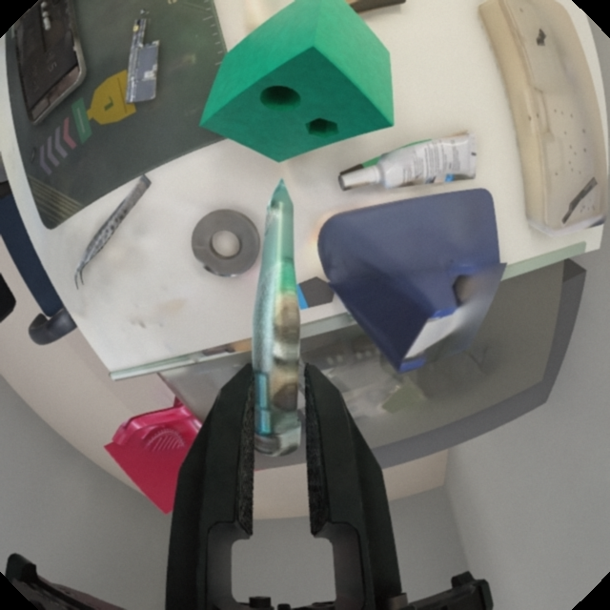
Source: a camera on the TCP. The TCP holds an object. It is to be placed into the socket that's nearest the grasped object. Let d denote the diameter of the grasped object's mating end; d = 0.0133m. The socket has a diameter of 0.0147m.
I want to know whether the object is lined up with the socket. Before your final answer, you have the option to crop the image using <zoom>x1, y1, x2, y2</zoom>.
<zoom>130, 30, 480, 380</zoom>
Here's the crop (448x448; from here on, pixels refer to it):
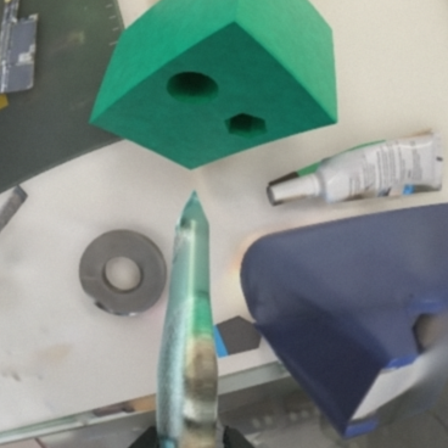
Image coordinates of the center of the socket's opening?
(192, 88)
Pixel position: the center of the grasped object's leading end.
(194, 188)
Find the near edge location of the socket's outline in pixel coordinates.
(195, 72)
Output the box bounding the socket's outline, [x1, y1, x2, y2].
[166, 71, 218, 104]
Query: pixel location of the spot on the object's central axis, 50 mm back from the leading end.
(186, 392)
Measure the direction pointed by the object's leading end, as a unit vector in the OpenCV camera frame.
[0.04, -0.99, -0.12]
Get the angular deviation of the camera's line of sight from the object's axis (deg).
71°
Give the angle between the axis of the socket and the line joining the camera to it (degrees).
49°
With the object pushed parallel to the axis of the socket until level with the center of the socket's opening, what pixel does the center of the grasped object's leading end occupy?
(210, 90)
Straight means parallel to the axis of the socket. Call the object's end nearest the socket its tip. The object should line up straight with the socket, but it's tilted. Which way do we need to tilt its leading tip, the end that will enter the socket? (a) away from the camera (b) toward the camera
a
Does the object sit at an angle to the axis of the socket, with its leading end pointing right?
No
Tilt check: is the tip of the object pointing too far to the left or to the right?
left
